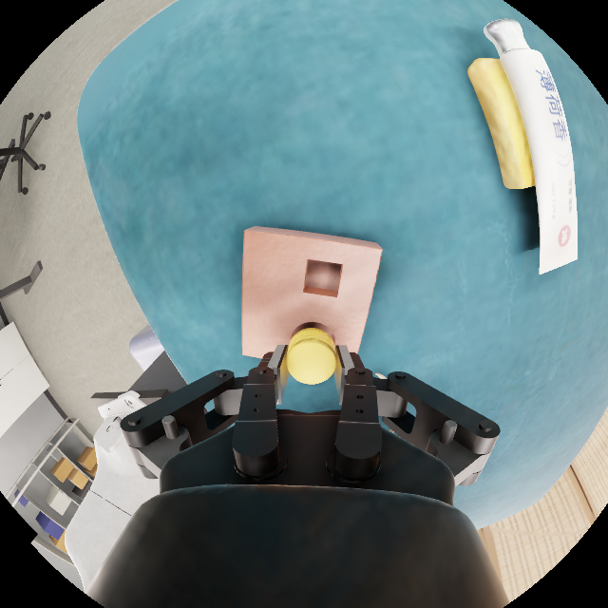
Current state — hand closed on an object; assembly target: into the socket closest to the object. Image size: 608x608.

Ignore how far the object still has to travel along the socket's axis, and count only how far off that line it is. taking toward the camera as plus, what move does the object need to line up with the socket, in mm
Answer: -2.6 mm
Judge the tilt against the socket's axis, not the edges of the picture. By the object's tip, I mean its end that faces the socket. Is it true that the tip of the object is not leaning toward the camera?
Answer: Yes
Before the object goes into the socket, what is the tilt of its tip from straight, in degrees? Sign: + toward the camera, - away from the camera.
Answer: -12.5°
